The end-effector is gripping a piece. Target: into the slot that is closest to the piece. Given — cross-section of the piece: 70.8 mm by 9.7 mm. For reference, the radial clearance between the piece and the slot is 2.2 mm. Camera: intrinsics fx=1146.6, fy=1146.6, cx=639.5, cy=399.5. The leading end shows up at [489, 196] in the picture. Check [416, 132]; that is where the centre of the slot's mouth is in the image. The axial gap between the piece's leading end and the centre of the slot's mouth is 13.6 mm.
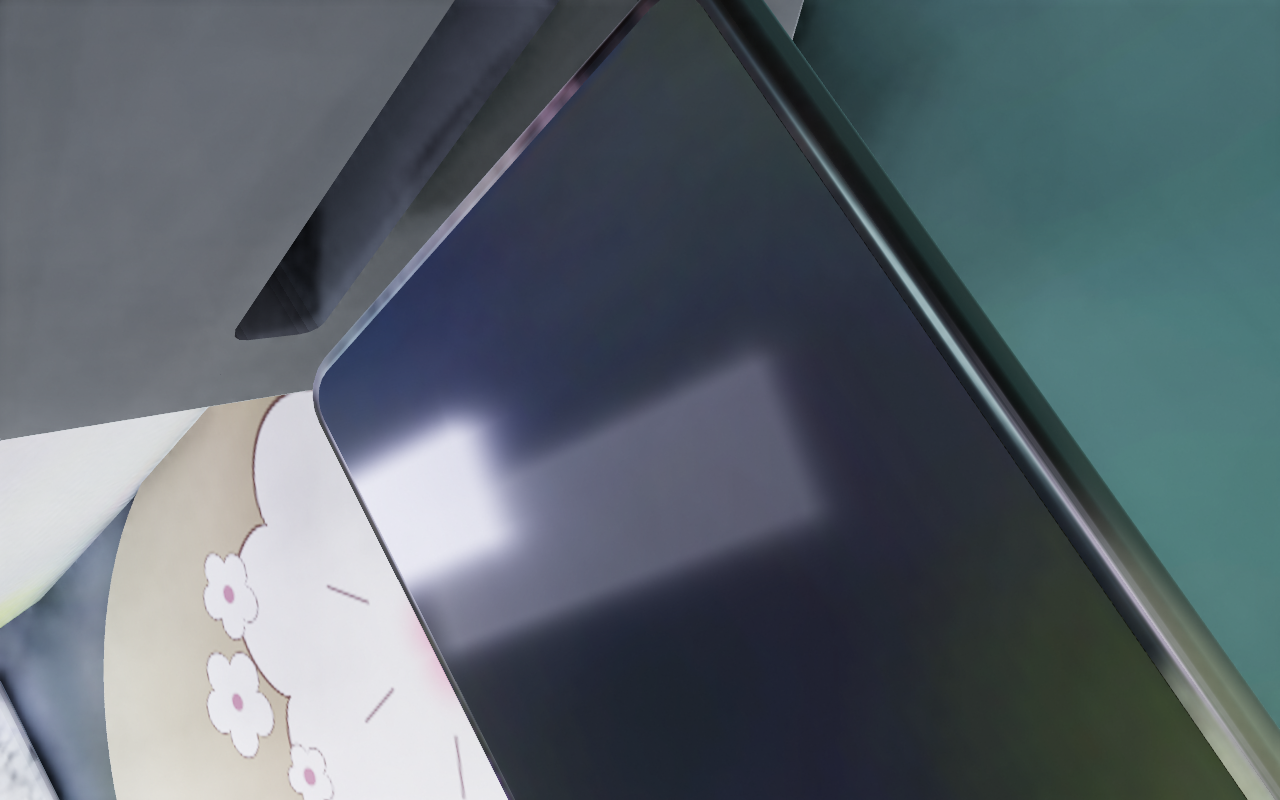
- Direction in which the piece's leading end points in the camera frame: [-0.49, -0.83, 0.27]
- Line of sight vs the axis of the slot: 58 degrees
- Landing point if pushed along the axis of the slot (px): [426, 104]
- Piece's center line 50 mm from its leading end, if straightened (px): [756, 587]
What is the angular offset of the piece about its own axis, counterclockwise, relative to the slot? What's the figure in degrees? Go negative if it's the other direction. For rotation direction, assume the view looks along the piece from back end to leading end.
-2
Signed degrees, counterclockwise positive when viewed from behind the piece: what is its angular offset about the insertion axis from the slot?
-2
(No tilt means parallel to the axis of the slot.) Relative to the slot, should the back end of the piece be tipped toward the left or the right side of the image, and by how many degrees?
Toward the right side, 4 degrees
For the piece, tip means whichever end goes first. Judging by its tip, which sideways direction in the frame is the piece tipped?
Right
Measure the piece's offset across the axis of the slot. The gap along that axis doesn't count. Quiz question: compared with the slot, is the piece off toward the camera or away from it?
Toward it
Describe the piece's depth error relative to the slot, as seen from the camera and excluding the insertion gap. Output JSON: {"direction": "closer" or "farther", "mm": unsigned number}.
{"direction": "closer", "mm": 4}
